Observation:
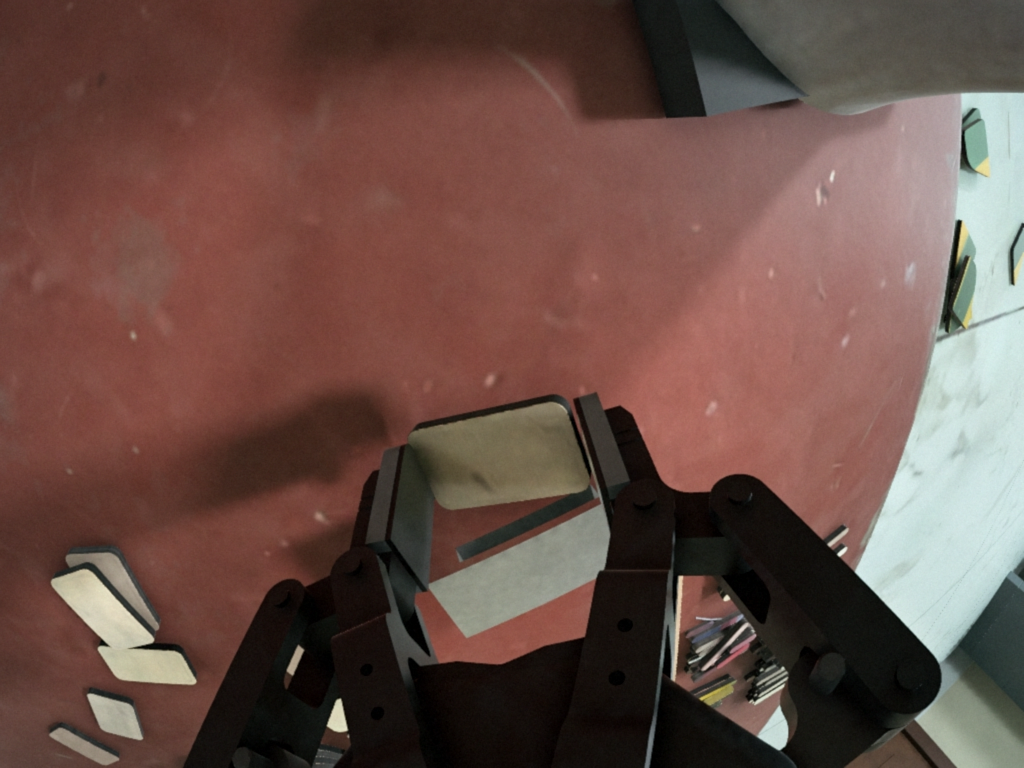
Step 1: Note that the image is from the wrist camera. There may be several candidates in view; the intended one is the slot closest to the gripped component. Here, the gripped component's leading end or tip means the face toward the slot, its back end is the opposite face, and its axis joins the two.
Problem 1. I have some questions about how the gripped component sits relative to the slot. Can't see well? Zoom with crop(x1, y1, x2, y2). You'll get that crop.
crop(400, 330, 660, 590)
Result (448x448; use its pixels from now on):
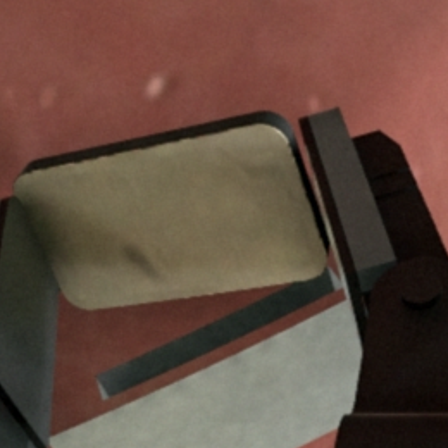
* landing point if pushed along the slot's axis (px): [229, 358]
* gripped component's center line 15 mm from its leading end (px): [167, 215]

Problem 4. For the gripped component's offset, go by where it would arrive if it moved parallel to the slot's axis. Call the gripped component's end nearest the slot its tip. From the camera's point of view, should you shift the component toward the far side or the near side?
The far side

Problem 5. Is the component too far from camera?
No

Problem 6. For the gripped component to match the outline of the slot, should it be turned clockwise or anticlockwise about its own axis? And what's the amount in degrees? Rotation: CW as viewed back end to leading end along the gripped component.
29.4 degrees anticlockwise
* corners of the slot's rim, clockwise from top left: [94, 375], [328, 265], [344, 286], [103, 400]
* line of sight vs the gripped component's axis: 57.7 degrees

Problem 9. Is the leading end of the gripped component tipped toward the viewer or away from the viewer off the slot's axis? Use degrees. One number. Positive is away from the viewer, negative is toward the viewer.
-9.0

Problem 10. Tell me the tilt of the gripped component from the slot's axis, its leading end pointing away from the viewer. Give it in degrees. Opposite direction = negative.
-9.0
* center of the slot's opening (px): [218, 333]
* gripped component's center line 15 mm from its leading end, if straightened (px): [169, 223]
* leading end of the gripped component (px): [198, 287]

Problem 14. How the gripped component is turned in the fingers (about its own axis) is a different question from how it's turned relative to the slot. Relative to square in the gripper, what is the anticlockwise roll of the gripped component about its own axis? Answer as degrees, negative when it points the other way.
-14.7
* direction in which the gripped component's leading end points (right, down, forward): [0.34, 0.88, 0.35]
